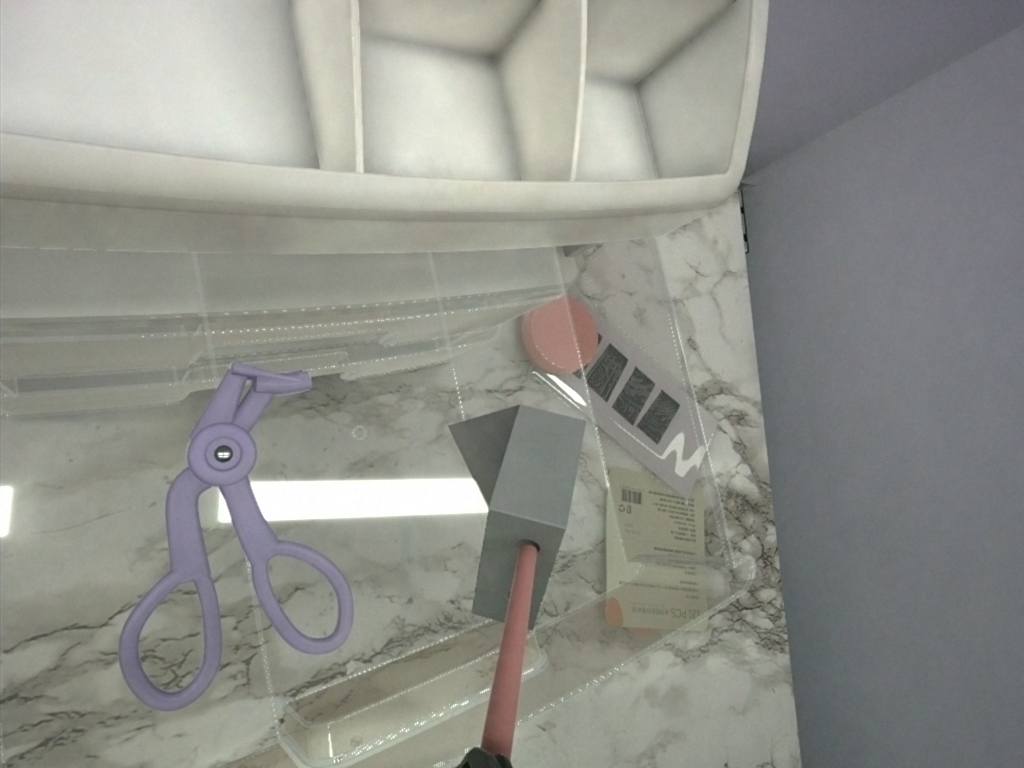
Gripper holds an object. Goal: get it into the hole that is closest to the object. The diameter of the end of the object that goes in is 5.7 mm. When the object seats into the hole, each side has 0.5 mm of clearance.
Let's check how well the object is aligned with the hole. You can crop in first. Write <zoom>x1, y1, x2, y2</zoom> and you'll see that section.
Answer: <zoom>430, 470, 610, 650</zoom>
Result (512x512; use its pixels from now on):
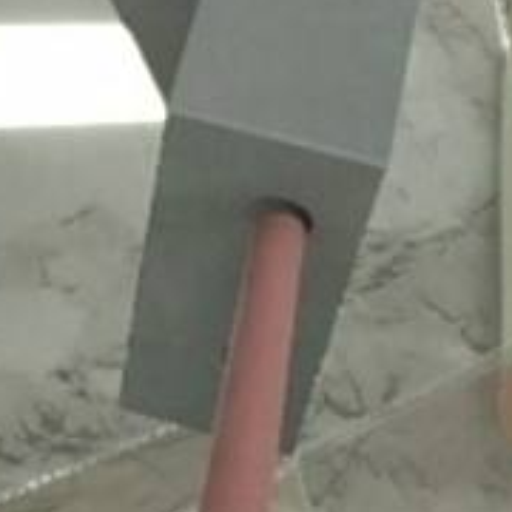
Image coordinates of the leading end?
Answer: (280, 221)
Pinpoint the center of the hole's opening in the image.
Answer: (279, 217)
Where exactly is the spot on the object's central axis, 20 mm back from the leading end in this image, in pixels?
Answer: (248, 419)
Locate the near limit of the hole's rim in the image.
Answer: (283, 198)
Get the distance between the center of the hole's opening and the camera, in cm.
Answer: 17.3 cm
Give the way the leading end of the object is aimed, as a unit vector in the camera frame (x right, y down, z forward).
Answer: [0.16, -0.66, 0.73]
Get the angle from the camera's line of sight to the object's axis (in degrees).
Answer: 57°
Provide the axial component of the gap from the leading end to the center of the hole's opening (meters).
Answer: 0.001 m
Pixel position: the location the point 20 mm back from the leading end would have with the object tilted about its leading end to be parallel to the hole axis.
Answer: (235, 416)
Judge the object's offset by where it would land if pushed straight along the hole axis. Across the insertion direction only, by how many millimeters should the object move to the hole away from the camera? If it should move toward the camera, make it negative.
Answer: +2 mm
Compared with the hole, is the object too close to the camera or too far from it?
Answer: Too close
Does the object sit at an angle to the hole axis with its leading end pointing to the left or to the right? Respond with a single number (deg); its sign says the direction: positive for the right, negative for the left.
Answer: -3
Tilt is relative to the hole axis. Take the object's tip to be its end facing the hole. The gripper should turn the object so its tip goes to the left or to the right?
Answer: So the tip goes to the right.
